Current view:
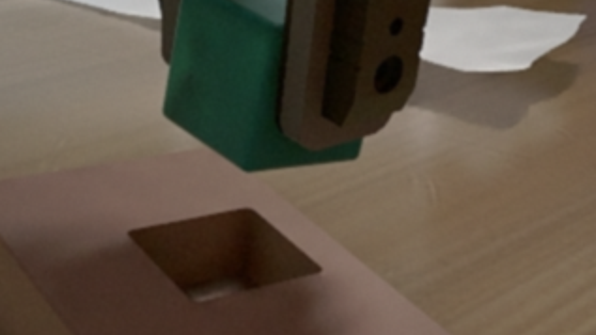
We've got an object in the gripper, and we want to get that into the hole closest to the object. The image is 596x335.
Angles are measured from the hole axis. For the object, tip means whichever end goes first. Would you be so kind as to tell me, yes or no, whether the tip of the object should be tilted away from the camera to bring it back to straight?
Yes

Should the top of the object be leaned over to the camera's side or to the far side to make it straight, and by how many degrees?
To the camera's side, 4 degrees.

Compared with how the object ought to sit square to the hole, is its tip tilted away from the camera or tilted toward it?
Toward it

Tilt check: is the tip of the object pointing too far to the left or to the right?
left

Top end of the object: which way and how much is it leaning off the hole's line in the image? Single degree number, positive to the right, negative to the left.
6°

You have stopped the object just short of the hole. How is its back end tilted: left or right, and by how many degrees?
Right, 6°

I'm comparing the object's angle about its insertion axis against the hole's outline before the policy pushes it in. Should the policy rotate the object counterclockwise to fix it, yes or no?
No.

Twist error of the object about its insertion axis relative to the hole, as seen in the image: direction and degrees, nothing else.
counterclockwise 6°

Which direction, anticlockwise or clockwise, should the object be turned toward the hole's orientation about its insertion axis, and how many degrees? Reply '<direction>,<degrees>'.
clockwise,6

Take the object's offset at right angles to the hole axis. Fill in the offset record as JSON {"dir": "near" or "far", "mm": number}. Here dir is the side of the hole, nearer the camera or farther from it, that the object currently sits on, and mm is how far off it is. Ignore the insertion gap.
{"dir": "far", "mm": 1.9}

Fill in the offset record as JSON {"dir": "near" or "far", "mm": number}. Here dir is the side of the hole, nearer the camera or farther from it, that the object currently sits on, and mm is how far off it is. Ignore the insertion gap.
{"dir": "far", "mm": 1.9}

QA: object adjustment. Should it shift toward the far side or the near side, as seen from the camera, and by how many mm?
Near side, 1.9 mm

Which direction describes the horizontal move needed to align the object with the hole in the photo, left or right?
Left

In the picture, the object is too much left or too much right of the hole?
Too much right

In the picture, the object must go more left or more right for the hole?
More left
